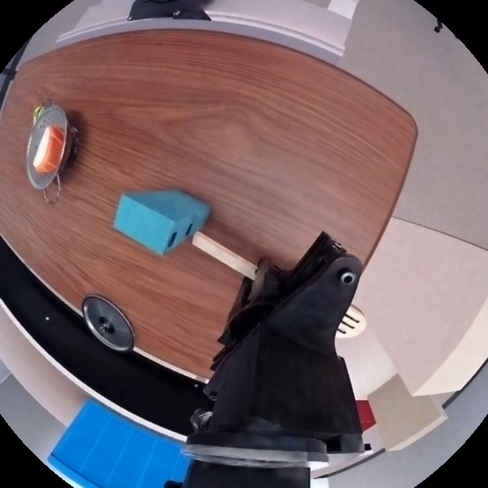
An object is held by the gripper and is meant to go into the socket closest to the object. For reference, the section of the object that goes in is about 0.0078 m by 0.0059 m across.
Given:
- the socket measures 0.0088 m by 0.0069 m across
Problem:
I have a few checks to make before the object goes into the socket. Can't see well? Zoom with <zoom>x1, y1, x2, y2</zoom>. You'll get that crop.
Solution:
<zoom>180, 180, 280, 280</zoom>
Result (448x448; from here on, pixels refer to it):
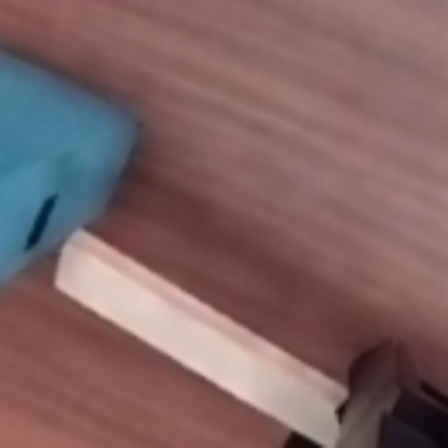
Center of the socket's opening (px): (40, 222)
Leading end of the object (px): (62, 253)
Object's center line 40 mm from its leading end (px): (304, 397)
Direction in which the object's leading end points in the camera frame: [-0.86, -0.51, -0.05]
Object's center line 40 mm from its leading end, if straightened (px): (314, 379)
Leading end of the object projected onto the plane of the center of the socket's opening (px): (25, 234)

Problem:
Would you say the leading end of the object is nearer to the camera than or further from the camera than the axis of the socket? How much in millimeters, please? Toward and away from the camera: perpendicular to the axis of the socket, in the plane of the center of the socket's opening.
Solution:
Unclear from this view: probably between 12 mm nearer and 2 mm nearer. A closer look or another angle would help.

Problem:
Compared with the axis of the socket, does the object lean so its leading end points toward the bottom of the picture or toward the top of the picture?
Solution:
Up

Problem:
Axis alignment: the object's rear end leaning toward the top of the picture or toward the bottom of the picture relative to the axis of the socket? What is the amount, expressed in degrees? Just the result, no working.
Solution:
Down, 4 deg

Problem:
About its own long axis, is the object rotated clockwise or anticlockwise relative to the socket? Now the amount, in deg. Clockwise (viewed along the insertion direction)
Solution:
Hard to tell from this view: somewhere between 3 deg clockwise and 27 deg anticlockwise. I'd look again from closer, or from another side.
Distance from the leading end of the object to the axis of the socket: 6 mm
